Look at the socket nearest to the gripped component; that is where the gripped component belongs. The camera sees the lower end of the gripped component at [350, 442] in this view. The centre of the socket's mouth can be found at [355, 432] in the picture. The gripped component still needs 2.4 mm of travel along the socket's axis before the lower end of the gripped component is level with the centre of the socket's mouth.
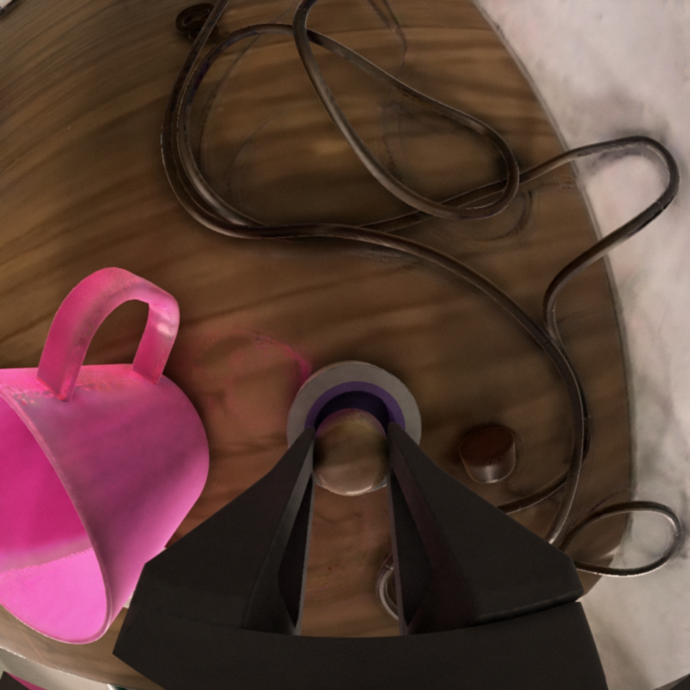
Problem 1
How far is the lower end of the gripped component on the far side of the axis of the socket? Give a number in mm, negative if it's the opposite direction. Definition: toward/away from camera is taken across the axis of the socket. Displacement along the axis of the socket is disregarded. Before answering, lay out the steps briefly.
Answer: Leading end at [350, 442], socket at [355, 432]
Gap along the axis ≈ 2.4 mm
Pushed straight in, it lands at [349, 440]
Its miss has a component of 6.0 px away from the camera
Scale that way ≈ 2.56 px/mm
Offset = 6.0 / 2.56 = 2.3 mm
Final answer: +2.3
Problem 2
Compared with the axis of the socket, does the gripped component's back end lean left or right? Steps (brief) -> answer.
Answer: Leading end at [350, 442]
20 mm back along its center line: [350, 462]
If it were straight, that would be at [354, 460]
The difference has a component of 4.7 px left
At about 3.22 px/mm, that's 4.7 / 3.22 = 1.5 mm
Its back end leans asin(1.5 / 20) = 4° that way, so its leading end points right
Final answer: Left
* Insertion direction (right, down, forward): [-0.06, -0.01, 1.00]
